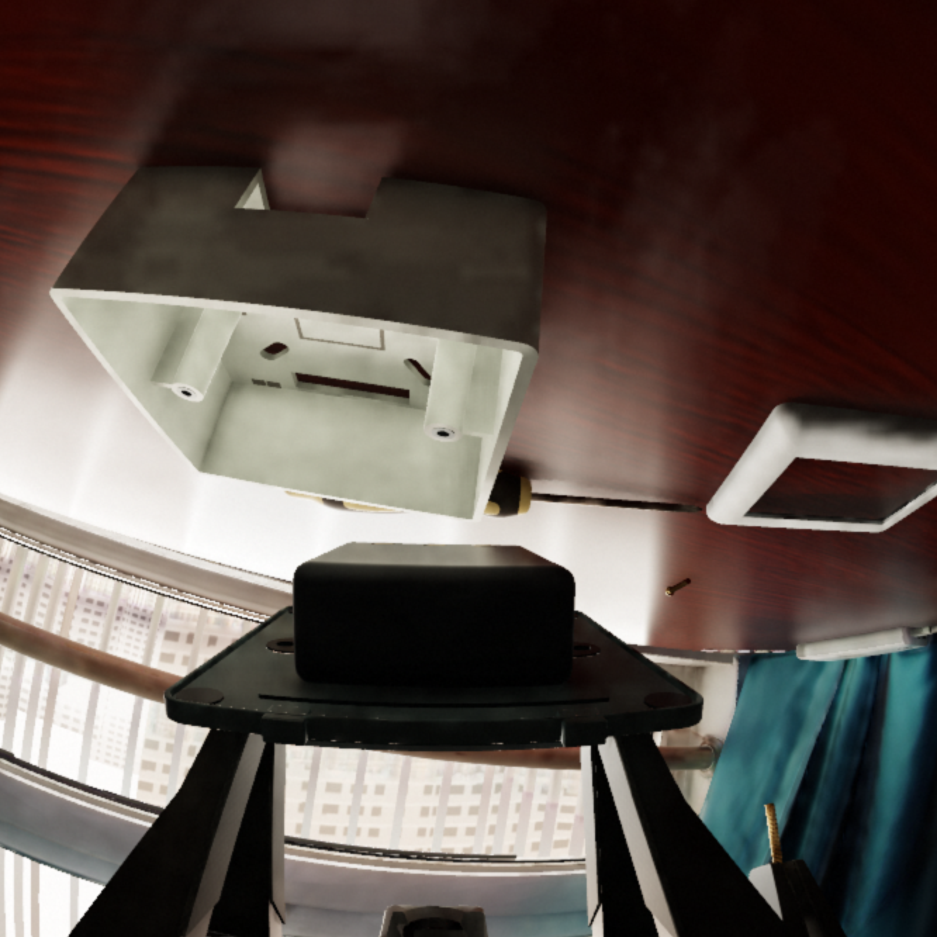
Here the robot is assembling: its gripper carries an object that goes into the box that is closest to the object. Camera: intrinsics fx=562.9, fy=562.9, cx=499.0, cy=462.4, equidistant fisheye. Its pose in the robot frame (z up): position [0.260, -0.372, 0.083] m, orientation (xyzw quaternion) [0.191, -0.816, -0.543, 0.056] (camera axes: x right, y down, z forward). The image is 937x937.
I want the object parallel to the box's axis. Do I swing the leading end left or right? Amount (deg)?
11° right

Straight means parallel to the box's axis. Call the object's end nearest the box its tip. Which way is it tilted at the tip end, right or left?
left

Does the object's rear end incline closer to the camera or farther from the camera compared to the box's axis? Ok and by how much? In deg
17° farther

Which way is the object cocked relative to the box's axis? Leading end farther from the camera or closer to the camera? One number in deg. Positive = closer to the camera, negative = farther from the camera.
17

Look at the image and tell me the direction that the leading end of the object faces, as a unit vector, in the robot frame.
[0.21, -0.28, -0.94]

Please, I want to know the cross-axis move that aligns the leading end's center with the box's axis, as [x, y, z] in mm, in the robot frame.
[32.1, 8.0, 0.0]

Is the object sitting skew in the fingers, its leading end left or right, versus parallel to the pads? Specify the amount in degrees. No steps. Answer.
0°

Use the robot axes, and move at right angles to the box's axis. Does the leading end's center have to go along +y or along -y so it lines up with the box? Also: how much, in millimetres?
8.0 mm +y

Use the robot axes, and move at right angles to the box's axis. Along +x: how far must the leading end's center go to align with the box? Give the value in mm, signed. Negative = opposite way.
32.1
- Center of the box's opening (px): x=300, y=431
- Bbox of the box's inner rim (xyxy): [57, 295, 525, 520]
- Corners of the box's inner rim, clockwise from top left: x=57, y=295, x=525, y=352, x=473, y=520, x=198, y=472
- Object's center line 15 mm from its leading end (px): x=433, y=625
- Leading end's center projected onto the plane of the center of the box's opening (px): x=449, y=456
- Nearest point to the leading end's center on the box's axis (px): x=276, y=523
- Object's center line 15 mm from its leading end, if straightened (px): x=422, y=625
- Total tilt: 20°
